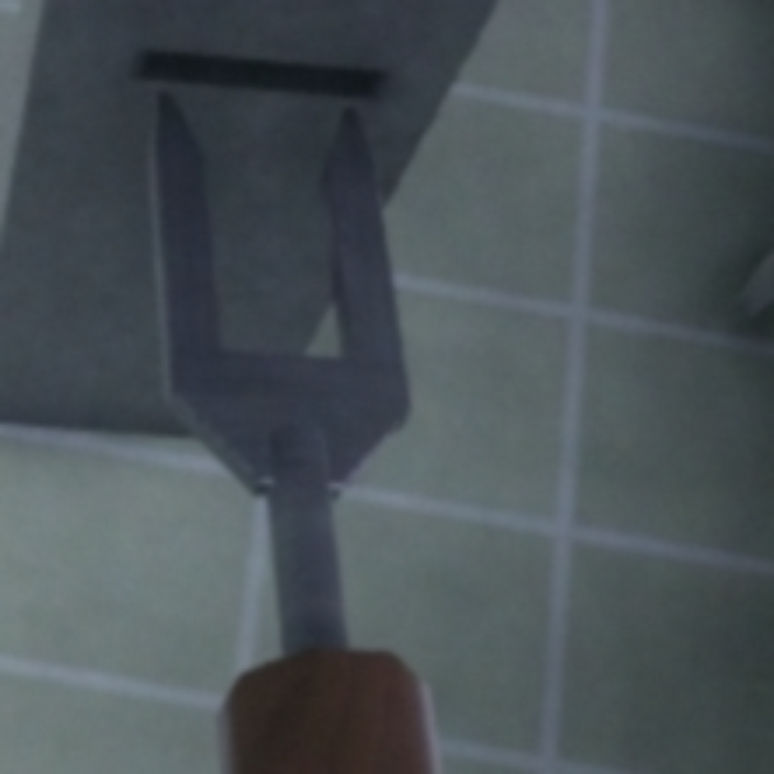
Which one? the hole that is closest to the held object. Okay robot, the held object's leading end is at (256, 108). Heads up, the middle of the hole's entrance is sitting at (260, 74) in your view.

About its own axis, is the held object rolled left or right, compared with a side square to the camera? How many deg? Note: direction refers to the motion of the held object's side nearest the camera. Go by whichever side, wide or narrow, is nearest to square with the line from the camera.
right, 21°
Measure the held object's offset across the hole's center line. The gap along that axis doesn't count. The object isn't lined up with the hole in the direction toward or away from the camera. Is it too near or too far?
Too far
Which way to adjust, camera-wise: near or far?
Near.
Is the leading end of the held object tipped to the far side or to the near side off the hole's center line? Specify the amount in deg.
far side, 9°
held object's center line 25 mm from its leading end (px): (275, 283)
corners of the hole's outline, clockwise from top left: (146, 50), (383, 71), (370, 98), (139, 78)
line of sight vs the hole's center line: 49°
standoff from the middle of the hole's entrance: 2.7 mm
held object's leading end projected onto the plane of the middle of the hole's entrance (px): (256, 87)
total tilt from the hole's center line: 10°
